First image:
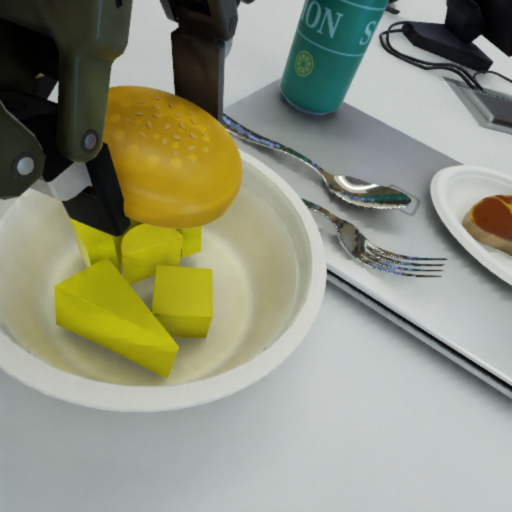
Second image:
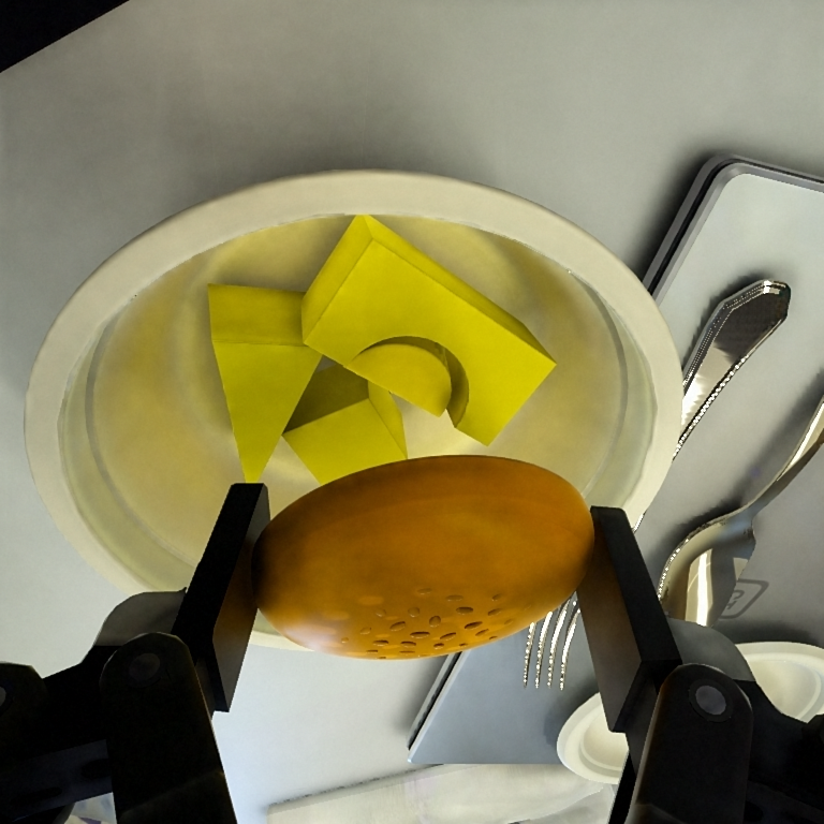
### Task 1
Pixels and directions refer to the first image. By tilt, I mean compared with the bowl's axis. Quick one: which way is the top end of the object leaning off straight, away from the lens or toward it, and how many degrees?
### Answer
Toward the lens, 3°
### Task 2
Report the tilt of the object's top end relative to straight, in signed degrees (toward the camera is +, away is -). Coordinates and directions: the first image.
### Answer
+3°
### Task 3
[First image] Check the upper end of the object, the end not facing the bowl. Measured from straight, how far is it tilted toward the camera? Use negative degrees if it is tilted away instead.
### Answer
3°
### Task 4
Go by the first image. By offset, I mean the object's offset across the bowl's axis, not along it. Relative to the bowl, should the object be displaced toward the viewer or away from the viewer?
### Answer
Toward the viewer
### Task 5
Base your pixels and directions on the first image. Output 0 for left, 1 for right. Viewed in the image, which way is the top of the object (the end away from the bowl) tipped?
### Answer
1
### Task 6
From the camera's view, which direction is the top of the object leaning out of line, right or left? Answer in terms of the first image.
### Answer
Right
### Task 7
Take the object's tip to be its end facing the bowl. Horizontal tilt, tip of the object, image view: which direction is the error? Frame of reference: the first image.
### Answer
Left
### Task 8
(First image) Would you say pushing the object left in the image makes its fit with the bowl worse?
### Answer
Yes
